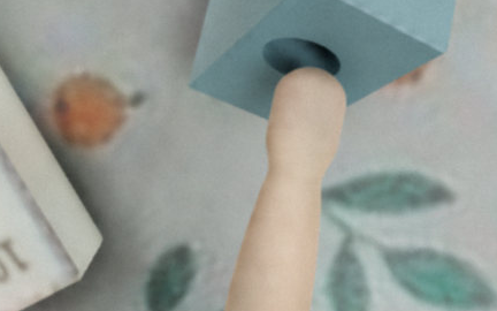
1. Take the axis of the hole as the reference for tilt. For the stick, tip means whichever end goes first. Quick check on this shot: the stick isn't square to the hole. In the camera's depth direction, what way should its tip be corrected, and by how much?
Away from the camera, 3°
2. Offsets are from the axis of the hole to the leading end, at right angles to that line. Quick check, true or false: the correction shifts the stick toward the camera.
False
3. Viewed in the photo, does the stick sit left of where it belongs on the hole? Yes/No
No
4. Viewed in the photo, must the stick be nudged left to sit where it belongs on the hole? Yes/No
Yes
